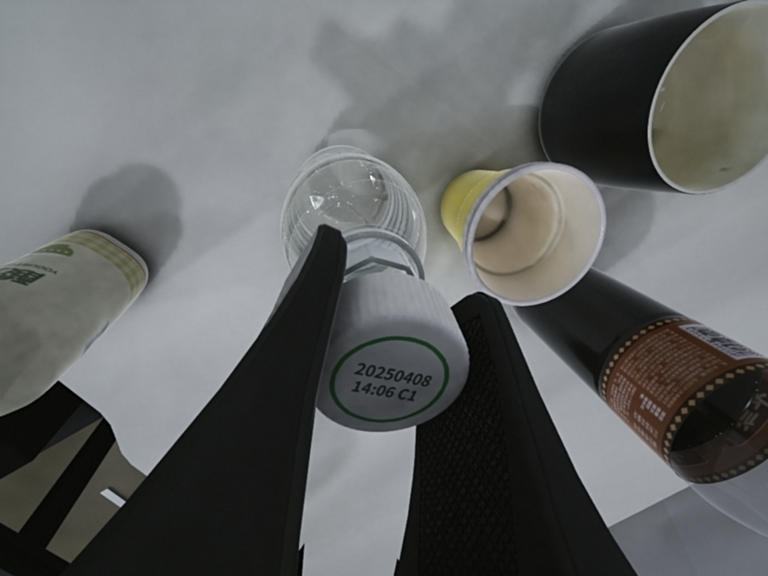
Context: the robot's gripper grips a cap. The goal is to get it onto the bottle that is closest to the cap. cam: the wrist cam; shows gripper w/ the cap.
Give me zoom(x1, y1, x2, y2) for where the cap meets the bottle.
zoom(230, 150, 470, 390)
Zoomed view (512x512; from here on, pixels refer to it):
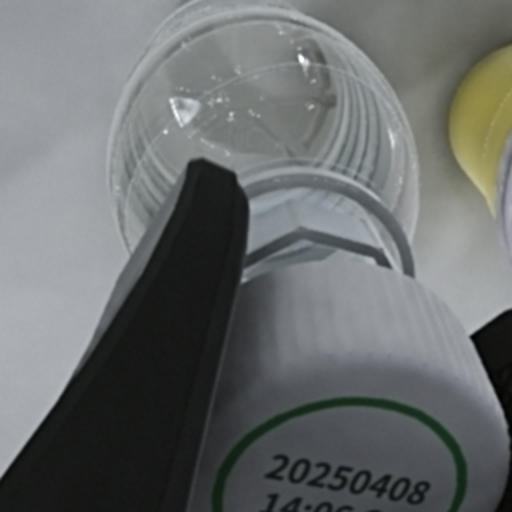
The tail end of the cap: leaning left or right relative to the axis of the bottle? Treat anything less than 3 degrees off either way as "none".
Left
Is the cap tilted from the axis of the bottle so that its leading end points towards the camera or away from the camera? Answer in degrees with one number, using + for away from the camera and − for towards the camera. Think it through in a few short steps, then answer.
If it were straight, the cap would be seen about 31° from end-on
It's seen about 40° from end-on
Its tail end leans 40 - 31 = 9° away from the camera, so its leading end points towards the camera
Answer: -9
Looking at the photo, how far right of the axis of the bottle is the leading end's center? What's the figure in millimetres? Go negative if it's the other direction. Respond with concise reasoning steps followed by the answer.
Leading end at [322, 391], bottle at [311, 333]
Gap along the axis ≈ 13.3 mm
Pushed straight on, it lands at [305, 333]
Its miss has a component of 5.3 px left
Scale that way ≈ 8.64 px/mm
Offset = 5.3 / 8.64 = 0.6 mm
Answer: -0.6
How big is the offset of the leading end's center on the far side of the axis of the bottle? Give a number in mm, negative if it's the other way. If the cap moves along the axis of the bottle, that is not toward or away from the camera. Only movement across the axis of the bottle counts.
-0.2
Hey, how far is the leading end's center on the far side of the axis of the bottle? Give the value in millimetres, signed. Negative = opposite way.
-0.2
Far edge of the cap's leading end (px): [354, 494]
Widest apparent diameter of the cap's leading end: 310 px
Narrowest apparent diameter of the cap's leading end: 241 px
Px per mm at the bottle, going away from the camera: 7.7
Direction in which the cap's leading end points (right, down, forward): [-0.12, -0.54, 0.84]
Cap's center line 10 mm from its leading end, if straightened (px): [338, 447]
